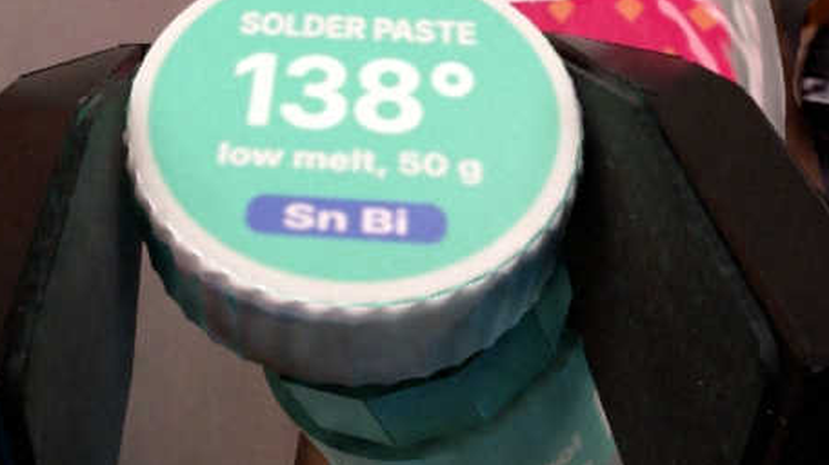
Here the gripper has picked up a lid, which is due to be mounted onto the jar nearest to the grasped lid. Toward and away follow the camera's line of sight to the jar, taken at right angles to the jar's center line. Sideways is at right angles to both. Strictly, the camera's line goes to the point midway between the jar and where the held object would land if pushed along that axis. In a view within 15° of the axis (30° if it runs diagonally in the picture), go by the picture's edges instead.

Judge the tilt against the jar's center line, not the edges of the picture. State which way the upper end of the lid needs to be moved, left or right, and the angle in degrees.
Left, 18.0 degrees

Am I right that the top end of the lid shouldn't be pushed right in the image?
Yes

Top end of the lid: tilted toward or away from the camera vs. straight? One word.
toward
